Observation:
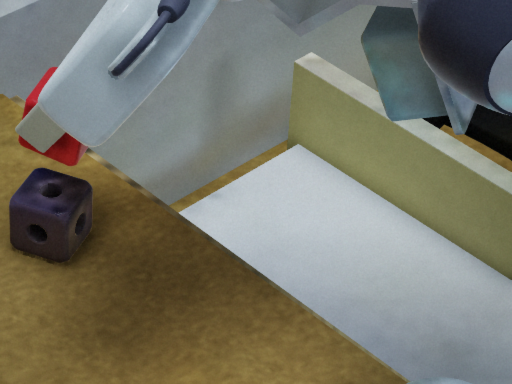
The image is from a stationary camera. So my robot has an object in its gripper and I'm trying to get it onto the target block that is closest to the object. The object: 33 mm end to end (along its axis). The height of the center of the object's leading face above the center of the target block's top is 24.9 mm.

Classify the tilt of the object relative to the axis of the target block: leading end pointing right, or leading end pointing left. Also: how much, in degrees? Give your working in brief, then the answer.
Leading end at [57, 139]
10 mm back along its center line: [60, 125]
If it were straight, that would be at [57, 124]
The difference has a component of 3.0 px right
At about 1.94 px/mm, that's 3.0 / 1.94 = 1.5 mm
Its tail end leans asin(1.5 / 10) = 9° that way, so its leading end points left
Answer: 9 deg left

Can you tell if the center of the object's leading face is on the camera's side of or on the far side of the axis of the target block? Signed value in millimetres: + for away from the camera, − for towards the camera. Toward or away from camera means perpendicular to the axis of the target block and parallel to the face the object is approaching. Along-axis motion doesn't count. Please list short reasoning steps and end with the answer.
Leading end at [57, 139], target block at [51, 189]
Gap along the axis ≈ 24.9 mm
Pushed straight on, it lands at [57, 176]
Its miss has a component of 13.1 px away from the camera
Scale that way ≈ 1.2 px/mm
Offset = 13.1 / 1.2 = 10.9 mm
Answer: 10.9

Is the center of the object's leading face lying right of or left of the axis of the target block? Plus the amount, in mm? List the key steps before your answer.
Leading end at [57, 139], target block at [51, 189]
Gap along the axis ≈ 24.9 mm
Pushed straight on, it lands at [57, 176]
Its miss has a component of 6.9 px right
Scale that way ≈ 1.91 px/mm
Offset = 6.9 / 1.91 = 3.6 mm
Answer: 3.6 mm right

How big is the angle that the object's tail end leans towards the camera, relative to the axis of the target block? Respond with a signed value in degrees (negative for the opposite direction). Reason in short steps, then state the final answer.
Leading end at [57, 139]
10 mm back along its center line: [60, 125]
If it were straight, that would be at [57, 124]
The difference has a component of 1.1 px towards the camera
At about 1.18 px/mm, that's 1.1 / 1.18 = 0.9 mm
Its tail end leans asin(0.9 / 10) = 5° that way, so its leading end points away from the camera
Answer: 5

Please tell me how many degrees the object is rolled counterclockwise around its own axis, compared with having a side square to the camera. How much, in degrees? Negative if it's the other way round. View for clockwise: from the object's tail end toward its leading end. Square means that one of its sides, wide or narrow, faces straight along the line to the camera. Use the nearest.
-16
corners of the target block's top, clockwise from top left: [36, 163], [92, 180], [65, 216], [8, 199]
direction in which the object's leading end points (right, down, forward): [-0.22, 0.70, 0.68]
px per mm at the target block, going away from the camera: 1.2
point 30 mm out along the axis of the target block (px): [50, 144]
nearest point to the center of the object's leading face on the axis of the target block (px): [50, 152]
